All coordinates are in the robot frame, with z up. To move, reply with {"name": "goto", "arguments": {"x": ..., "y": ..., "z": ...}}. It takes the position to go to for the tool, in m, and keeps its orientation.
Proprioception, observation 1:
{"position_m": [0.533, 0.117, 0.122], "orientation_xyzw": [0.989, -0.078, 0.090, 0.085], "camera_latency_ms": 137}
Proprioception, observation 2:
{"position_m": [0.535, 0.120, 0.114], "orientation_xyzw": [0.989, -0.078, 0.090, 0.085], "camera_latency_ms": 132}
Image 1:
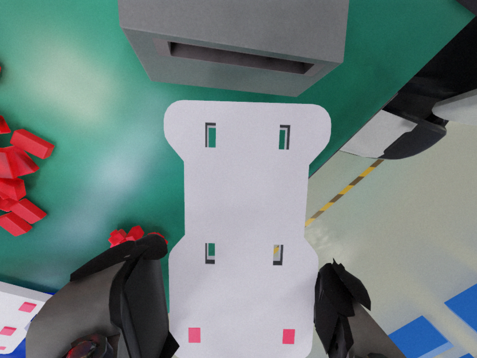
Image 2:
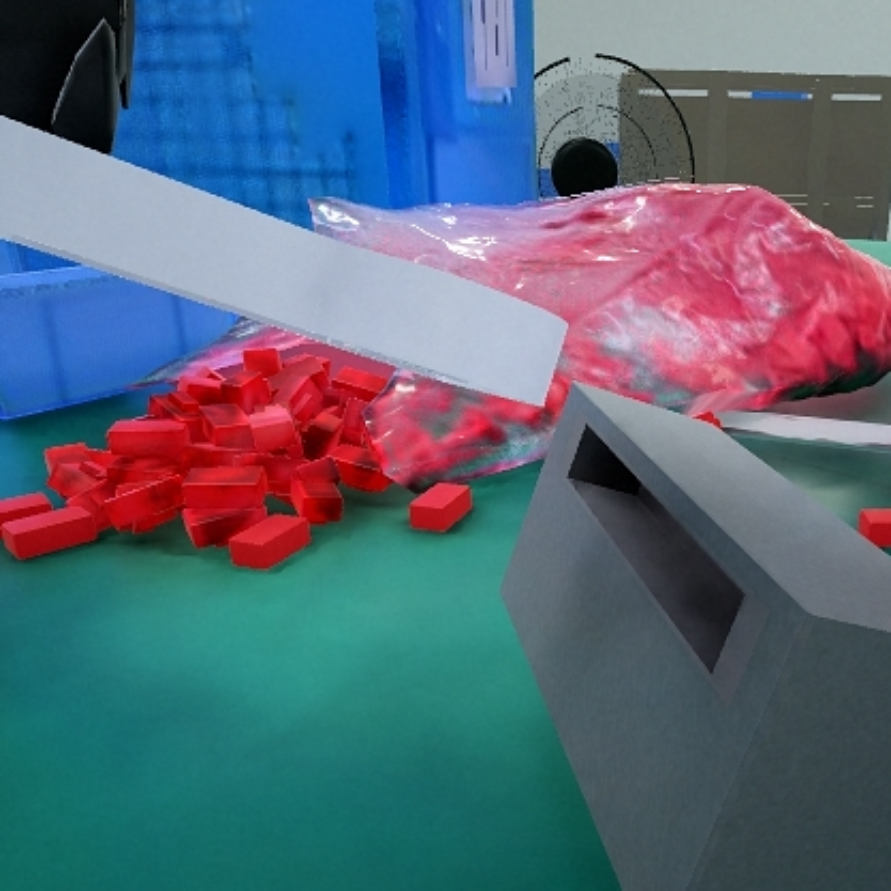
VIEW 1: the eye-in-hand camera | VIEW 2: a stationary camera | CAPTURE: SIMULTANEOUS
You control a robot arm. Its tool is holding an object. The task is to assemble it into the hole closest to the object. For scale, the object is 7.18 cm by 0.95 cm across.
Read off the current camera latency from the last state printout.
132 ms
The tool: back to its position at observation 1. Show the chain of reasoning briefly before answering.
Now at [0.535, 0.120, 0.114]
Move by [-0.002, -0.003, 0.008]
x: 0.535 - 0.002 = 0.533
y: 0.120 - 0.003 = 0.117
z: 0.114 + 0.008 = 0.122
So: {"name": "goto", "arguments": {"x": 0.533, "y": 0.117, "z": 0.122}}
